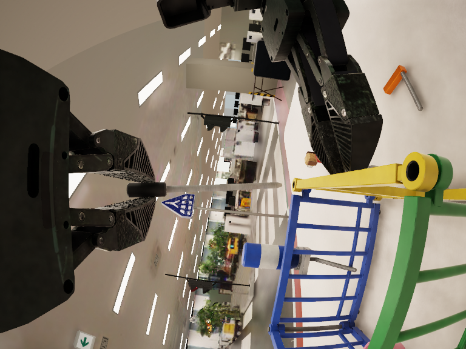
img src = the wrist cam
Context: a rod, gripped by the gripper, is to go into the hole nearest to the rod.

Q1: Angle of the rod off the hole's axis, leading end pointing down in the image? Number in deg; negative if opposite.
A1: -8
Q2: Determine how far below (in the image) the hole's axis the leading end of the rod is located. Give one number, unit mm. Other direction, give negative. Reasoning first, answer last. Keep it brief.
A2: Leading end at (281, 185), hole at (293, 184)
Gap along the axis ≈ 13.5 mm
Pushed straight in, it lands at (294, 186)
Its miss has a component of 1.9 px down in the image
Scale that way ≈ 0.99 px/mm
Offset = 1.9 / 0.99 = 1.9 mm
Final answer: +1.9
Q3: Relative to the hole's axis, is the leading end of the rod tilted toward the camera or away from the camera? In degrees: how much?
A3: 15° away
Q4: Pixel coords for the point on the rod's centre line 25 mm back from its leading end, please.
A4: (258, 186)
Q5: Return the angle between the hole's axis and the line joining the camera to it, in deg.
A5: 75
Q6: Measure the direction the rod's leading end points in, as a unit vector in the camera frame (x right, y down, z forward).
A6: [0.97, -0.02, 0.26]
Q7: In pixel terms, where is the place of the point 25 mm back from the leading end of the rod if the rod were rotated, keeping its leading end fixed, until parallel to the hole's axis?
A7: (256, 182)
